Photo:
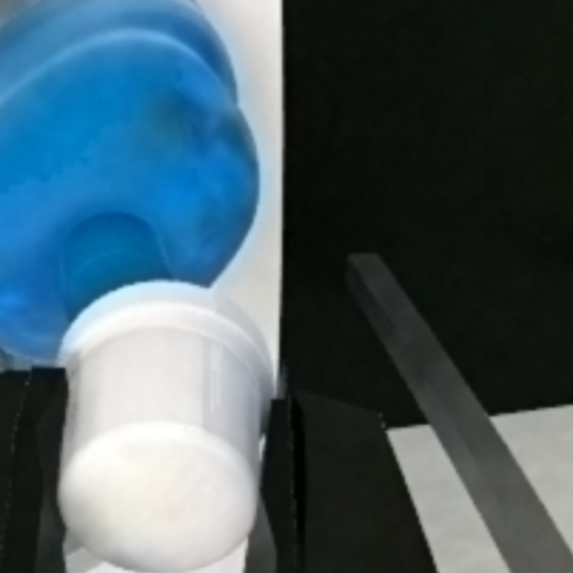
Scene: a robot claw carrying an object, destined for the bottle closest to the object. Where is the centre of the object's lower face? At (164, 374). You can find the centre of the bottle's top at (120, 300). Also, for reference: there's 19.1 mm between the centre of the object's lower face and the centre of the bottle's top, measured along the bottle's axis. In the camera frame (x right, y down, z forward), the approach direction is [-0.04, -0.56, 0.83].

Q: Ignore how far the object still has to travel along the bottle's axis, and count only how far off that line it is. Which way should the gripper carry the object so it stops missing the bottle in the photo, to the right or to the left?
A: It should carry it to the left.
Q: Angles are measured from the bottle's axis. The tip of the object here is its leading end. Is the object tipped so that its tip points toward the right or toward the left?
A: Its tip points toward the right.
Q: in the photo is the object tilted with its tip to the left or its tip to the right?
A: right
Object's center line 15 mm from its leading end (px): (161, 454)
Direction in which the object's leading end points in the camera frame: [0.11, -0.55, 0.83]
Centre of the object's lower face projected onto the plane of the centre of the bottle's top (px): (146, 295)
